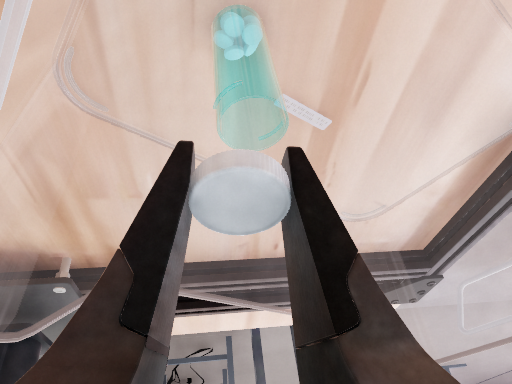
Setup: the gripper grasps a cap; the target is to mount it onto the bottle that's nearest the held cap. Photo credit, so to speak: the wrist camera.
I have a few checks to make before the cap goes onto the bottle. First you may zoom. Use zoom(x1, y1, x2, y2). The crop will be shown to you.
zoom(120, 40, 340, 260)
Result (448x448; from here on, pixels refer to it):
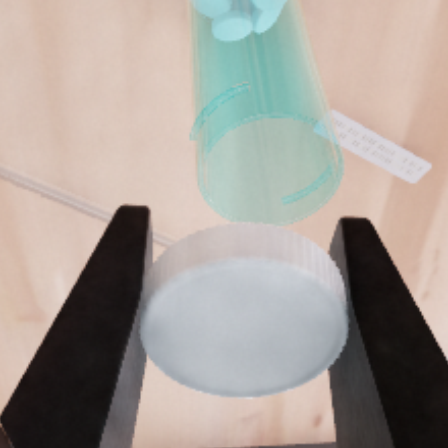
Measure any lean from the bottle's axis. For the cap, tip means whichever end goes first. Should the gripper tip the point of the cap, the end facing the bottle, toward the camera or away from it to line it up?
Toward the camera
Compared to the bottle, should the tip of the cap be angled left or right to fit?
Left.
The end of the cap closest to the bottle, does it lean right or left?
It leans right.
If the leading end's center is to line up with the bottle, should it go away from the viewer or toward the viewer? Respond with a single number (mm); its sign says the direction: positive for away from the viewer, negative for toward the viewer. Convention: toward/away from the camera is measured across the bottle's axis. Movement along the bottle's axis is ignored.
1
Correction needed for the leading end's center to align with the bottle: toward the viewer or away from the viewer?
away
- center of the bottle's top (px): (271, 175)
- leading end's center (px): (244, 299)
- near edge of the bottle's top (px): (264, 113)
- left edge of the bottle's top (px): (197, 185)
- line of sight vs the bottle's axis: 41.0 degrees
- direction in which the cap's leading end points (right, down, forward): [-0.05, -0.72, 0.69]
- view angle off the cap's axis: 45.1 degrees
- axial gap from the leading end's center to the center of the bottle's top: 25 mm
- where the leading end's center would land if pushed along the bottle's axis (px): (230, 175)
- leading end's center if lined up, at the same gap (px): (291, 297)
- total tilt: 6.3 degrees
